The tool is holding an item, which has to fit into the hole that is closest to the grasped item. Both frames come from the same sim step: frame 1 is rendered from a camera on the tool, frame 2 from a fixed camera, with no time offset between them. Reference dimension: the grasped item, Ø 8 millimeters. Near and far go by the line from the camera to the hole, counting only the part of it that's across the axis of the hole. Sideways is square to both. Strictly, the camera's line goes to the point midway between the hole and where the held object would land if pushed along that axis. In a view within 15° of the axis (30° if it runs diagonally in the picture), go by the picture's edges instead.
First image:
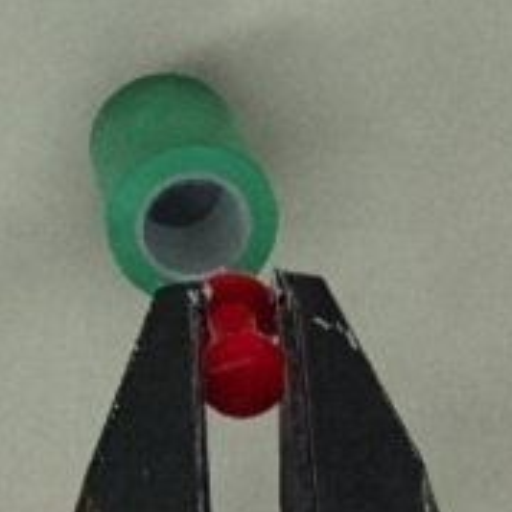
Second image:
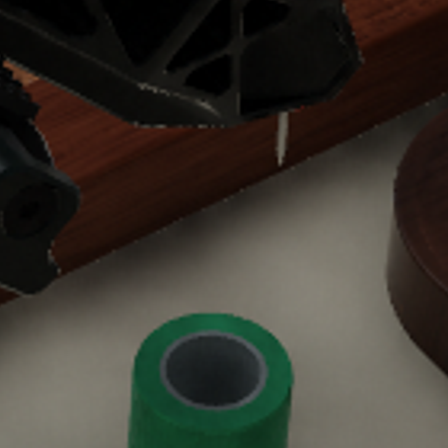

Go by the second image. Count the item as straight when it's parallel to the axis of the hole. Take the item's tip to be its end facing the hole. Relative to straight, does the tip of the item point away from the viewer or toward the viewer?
toward
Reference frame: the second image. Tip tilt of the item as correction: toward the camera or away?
As correction, the tip should be tilted 4° away from the camera.
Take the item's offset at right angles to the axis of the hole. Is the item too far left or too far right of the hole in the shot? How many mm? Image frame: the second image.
Right, 6 mm
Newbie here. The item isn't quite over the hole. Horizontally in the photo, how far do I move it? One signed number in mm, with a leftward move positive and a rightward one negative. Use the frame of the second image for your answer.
+6 mm
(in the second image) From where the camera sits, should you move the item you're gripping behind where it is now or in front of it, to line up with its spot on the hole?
In front
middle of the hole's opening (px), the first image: [194, 227]
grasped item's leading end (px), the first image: [219, 265]
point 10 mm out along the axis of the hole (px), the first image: [207, 262]
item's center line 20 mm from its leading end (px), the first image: [239, 359]
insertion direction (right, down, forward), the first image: [-0.10, -0.30, 0.95]
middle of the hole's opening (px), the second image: [213, 370]
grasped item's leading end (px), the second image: [280, 164]
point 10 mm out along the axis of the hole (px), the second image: [218, 312]
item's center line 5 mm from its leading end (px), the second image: [282, 131]
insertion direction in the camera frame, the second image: [-0.03, 0.66, 0.75]
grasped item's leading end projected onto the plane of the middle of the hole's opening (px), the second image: [263, 339]
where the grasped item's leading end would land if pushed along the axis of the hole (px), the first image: [178, 159]
